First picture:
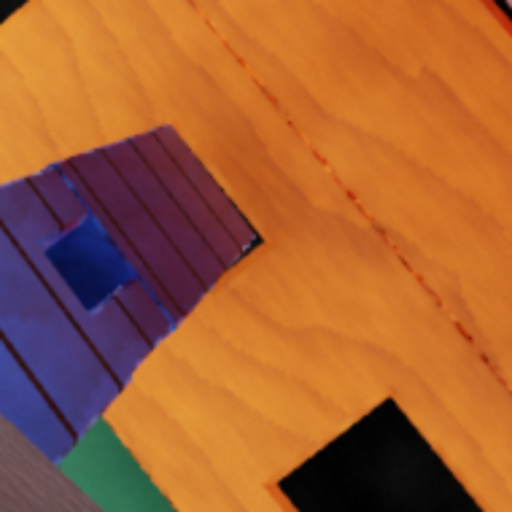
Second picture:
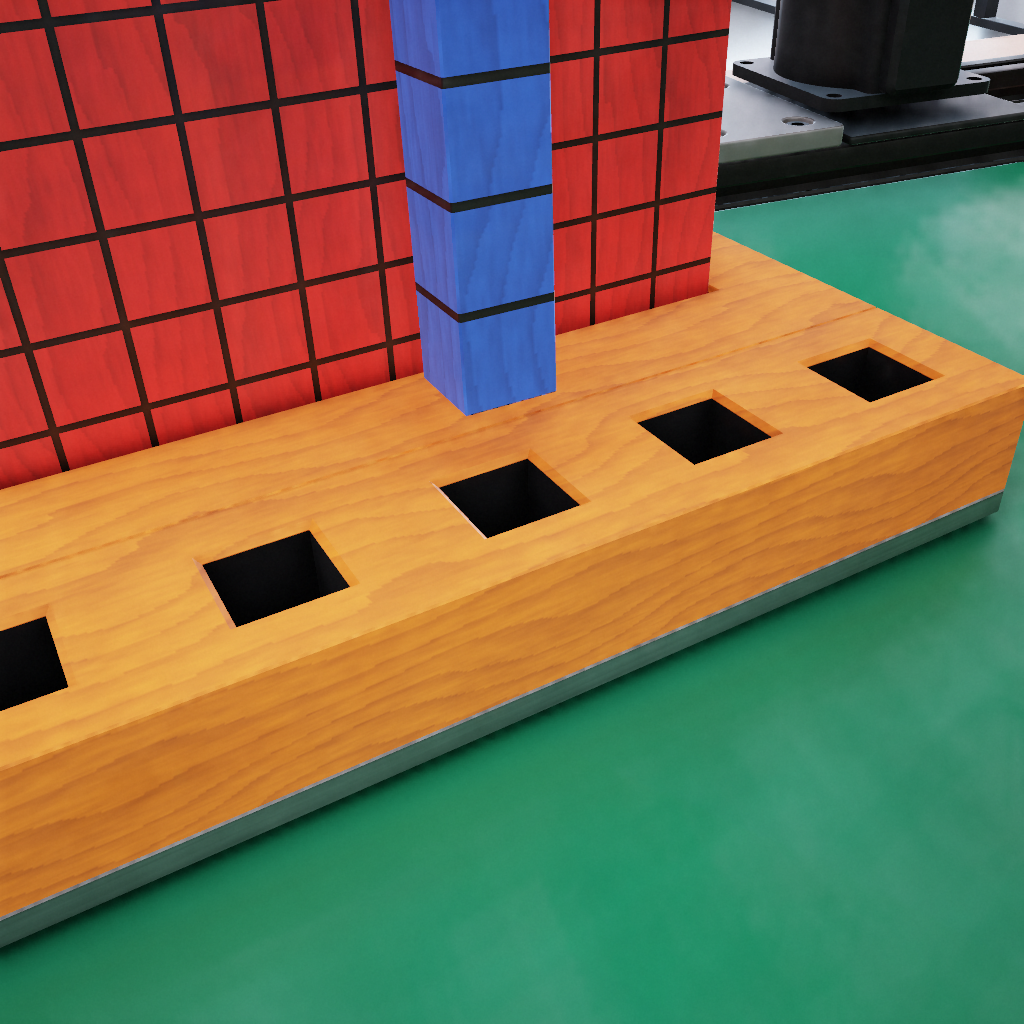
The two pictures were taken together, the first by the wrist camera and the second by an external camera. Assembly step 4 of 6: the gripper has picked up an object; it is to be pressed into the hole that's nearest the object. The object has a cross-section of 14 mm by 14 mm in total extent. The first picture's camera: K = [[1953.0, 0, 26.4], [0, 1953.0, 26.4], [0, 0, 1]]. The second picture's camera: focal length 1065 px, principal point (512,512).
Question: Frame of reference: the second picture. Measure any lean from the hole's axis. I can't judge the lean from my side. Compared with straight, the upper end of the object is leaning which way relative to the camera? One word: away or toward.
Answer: away
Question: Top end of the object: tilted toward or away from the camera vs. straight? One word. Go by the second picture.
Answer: away
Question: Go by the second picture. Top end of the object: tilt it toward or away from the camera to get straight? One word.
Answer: toward
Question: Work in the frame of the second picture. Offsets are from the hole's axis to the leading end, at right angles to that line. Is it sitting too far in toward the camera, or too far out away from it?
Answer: Too far out away from it
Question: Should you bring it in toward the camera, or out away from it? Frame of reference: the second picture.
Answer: In toward the camera
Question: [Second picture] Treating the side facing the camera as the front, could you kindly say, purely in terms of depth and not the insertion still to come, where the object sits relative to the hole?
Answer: Behind it
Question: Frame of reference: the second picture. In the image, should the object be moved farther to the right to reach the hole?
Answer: Yes
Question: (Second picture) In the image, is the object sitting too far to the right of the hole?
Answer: No
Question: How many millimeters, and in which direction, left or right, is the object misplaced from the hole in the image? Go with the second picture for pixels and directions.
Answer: 2.2 mm, left
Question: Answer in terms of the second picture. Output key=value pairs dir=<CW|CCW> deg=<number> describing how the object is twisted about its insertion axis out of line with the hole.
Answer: dir=CW deg=2
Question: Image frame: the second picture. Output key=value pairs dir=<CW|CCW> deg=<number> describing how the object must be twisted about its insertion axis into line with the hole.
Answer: dir=CCW deg=2
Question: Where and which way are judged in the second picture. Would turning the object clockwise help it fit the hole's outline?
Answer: No.
